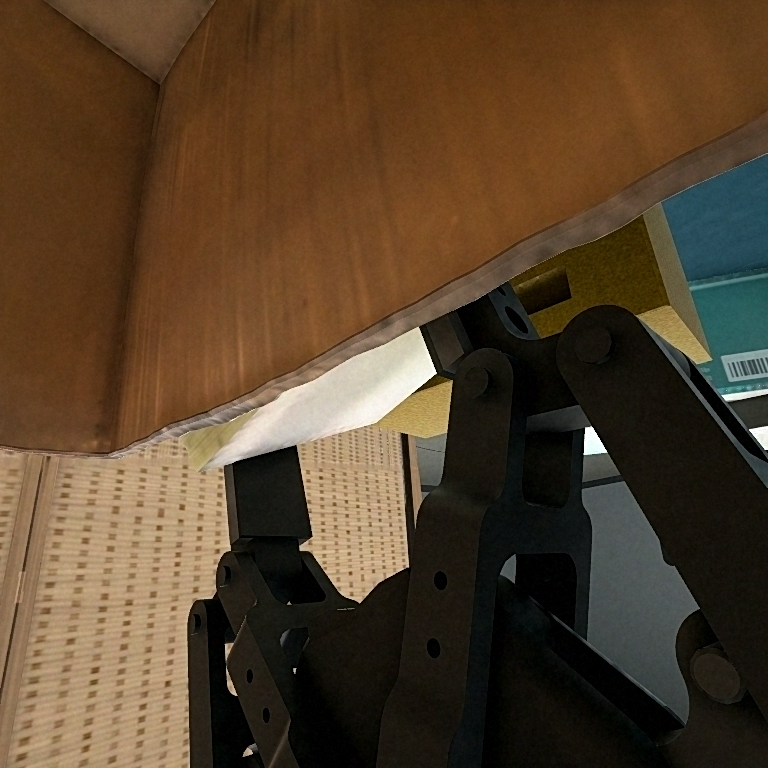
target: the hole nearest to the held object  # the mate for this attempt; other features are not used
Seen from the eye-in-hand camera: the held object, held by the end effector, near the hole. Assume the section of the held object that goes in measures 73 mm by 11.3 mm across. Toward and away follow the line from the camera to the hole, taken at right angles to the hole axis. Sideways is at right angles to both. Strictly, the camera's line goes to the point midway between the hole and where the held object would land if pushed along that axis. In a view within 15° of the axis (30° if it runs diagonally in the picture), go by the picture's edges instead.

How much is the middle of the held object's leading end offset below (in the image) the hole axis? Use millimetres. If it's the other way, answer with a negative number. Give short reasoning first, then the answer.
Leading end at (432, 357), hole at (467, 323)
Gap along the axis ≈ 7.3 mm
Pushed straight in, it lands at (444, 362)
Its miss has a component of 45.5 px toward the bottom of the picture
Scale that way ≈ 2.81 px/mm
Offset = 45.5 / 2.81 = 16.2 mm
Answer: 16.2

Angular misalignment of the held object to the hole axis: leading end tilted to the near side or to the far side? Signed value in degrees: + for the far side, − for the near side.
15

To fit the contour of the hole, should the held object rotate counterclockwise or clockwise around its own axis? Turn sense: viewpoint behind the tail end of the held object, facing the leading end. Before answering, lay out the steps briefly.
Across its leading end, its midline runs from (424, 344) to (440, 370)
Matched to the hole, that would run from (427, 342) to (436, 372)
So it's rolled about 18° counterclockwise
Answer: clockwise

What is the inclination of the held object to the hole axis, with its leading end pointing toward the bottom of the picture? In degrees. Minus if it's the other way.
-13
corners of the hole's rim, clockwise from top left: (389, 342), (564, 264), (572, 297), (391, 370)
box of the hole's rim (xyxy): [389, 264, 572, 370]
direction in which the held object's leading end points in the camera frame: [0.59, -0.09, 0.80]
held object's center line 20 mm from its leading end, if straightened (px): (394, 341)
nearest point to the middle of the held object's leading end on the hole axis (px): (456, 317)
